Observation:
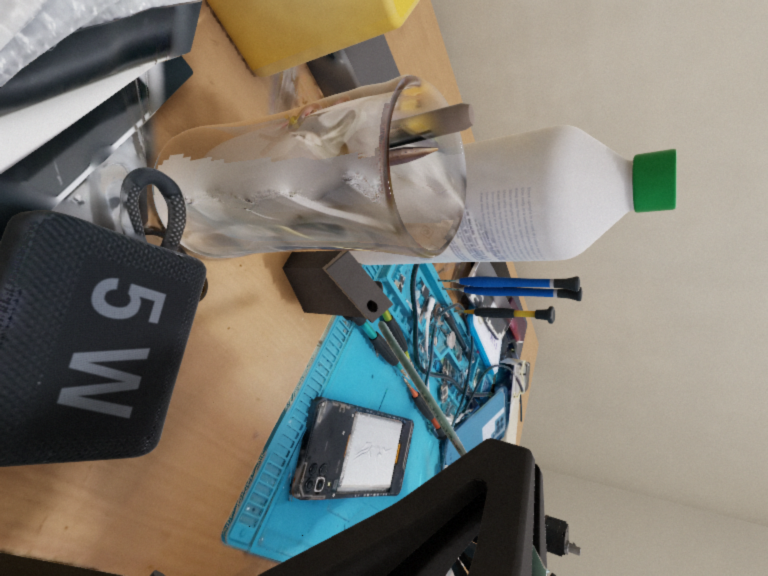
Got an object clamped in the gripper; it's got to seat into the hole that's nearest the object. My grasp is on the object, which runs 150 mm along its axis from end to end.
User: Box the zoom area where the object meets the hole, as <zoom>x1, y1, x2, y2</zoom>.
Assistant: <zoom>330, 260, 430, 360</zoom>
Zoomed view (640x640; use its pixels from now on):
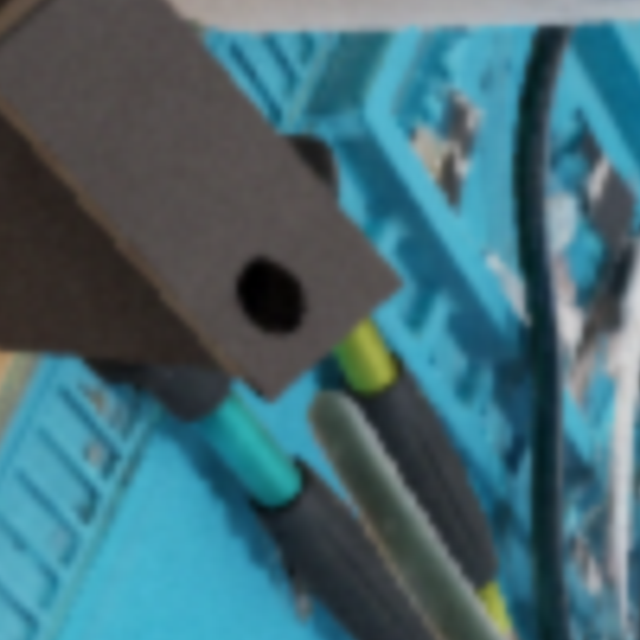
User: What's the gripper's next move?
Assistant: Tilt the object's rear end 14° up in the image, pivoting on its leading end. Shift the object 1 mm right and 6 mm up in the image. Then push it straight in.
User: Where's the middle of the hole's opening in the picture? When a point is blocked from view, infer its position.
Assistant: (271, 297)
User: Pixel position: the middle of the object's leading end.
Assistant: (328, 410)
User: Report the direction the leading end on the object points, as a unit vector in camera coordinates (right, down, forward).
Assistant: [-0.25, -0.32, 0.91]
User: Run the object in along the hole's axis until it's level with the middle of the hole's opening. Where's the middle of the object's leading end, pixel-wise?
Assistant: (259, 361)
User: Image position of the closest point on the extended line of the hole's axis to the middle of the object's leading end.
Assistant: (341, 338)
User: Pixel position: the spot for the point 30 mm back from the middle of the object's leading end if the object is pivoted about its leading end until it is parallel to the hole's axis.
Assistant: (419, 476)
